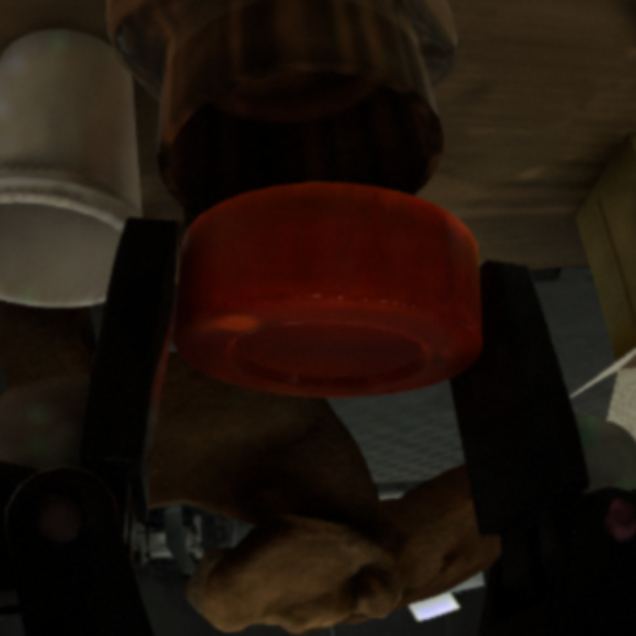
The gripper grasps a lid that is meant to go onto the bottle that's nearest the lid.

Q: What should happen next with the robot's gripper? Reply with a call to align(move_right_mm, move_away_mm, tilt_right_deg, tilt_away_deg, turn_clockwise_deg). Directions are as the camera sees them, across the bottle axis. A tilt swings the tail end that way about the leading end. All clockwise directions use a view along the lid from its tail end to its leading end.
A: align(-2.2, -19.0, 7, -1, 0)
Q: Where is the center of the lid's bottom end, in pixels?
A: x=329, y=262
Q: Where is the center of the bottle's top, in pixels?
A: x=302, y=163
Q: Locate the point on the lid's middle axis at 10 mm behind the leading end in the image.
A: x=328, y=324
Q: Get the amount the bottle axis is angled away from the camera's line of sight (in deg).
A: 54
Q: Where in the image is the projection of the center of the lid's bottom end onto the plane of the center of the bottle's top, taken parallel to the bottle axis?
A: x=326, y=235
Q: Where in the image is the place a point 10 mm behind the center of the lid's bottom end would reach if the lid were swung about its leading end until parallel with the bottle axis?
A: x=337, y=323
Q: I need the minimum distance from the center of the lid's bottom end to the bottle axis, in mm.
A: 19
